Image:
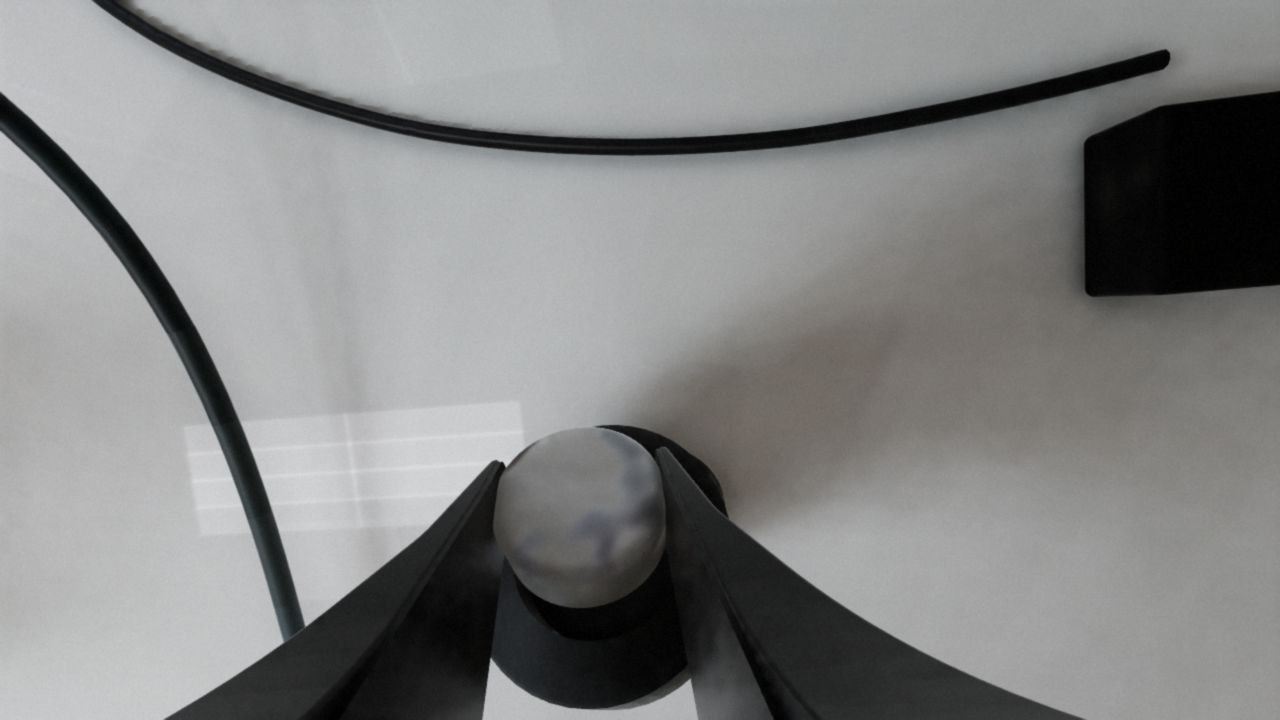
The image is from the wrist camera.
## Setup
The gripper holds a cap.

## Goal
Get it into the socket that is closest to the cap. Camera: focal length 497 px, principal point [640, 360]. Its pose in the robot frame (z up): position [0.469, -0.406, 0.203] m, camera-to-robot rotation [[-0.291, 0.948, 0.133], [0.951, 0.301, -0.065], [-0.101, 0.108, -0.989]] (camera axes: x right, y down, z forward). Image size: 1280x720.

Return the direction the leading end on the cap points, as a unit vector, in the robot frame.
[0.77, 0.23, -0.60]

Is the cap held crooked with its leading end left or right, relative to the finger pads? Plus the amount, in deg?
3° right

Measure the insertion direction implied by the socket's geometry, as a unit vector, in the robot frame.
[0.60, 0.29, -0.75]

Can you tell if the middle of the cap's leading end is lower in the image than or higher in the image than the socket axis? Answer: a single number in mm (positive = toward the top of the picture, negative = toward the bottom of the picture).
2.1

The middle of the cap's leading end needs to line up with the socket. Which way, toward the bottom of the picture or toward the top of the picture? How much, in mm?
2.1 mm down

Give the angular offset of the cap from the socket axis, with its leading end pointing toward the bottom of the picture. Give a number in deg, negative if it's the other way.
12

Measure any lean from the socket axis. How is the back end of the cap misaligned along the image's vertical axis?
Tilted up

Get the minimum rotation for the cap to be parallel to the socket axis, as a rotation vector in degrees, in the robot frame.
[0, 13, 5]

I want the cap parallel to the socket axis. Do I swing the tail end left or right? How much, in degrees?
7° left

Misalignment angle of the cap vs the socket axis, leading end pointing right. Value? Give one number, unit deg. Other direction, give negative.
-7
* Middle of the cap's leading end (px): [588, 526]
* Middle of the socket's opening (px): [595, 544]
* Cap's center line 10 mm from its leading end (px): [583, 506]
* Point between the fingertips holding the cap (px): [576, 463]
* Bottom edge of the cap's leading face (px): [580, 611]
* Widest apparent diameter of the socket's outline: 181 px
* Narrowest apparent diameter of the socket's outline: 163 px
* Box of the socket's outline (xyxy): [513, 464, 682, 640]
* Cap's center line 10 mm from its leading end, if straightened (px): [577, 514]
